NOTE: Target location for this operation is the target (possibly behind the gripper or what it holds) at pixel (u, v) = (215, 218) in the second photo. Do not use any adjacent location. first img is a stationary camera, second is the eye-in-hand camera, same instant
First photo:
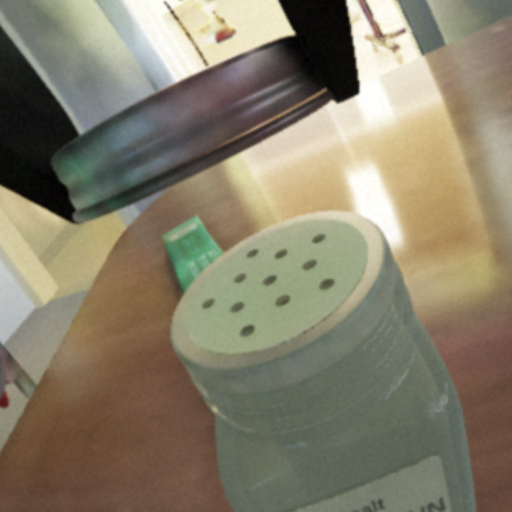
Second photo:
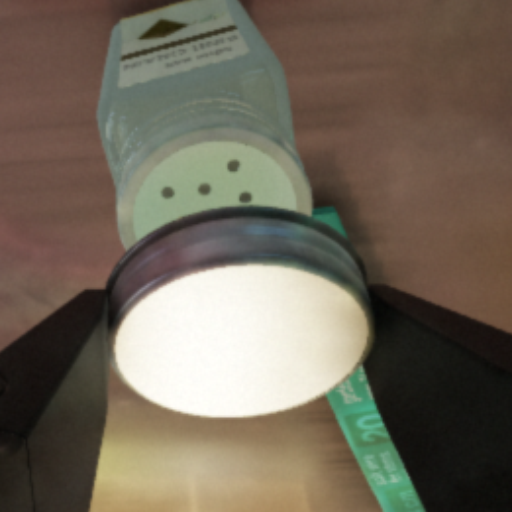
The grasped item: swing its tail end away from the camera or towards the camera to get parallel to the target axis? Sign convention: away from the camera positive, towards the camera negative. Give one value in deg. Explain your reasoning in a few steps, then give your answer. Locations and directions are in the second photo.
If it were straight, the grasped item would be seen about 38° from end-on
It's seen about 50° from end-on
Its tail end leans 50 - 38 = 12° away from the camera, so its leading end points towards the camera
Final answer: -12
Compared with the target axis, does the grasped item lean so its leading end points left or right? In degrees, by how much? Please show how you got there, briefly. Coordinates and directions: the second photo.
Leading end at (232, 301)
10 mm back along its center line: (238, 348)
If it were straight, that would be at (240, 339)
The difference has a component of 3.6 px left
At about 6.26 px/mm, that's 3.6 / 6.26 = 0.6 mm
Its tail end leans asin(0.6 / 10) = 3° that way, so its leading end points right
Final answer: 3° right
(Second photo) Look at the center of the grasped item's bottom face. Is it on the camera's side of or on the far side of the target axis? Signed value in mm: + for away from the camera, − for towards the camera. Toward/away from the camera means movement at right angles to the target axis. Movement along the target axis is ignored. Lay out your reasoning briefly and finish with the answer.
The second photo: leading end at (232, 301), target at (215, 218)
The first photo: leading end at (206, 157), target at (271, 280)
Let g be the gap along the axis, d the offset away from the second photo's camera, and s the offset to the right in the second photo
s ≈ 0.1 mm
In the second photo it looks 14.7 mm out along the axis: 0.51 g + 0.86 d = 14.7
In the first photo it looks 20.9 mm out along the axis: 0.87 g + 0.49 d + 0.07 s = 20.9
Solving: g = 21.6 mm, d = 4.3 mm
Final answer: 4.3
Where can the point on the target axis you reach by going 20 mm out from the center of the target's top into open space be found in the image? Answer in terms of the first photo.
(213, 175)
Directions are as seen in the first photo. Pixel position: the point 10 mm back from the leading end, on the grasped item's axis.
(176, 98)
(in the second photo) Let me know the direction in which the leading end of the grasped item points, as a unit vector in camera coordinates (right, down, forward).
[0.02, -0.71, 0.70]
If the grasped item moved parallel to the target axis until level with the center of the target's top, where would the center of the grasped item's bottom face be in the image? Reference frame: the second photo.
(219, 236)
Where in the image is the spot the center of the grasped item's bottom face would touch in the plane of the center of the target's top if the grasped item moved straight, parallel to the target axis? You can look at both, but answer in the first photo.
(268, 267)
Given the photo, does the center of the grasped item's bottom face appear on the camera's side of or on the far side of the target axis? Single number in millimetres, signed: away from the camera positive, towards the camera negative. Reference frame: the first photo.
4.2
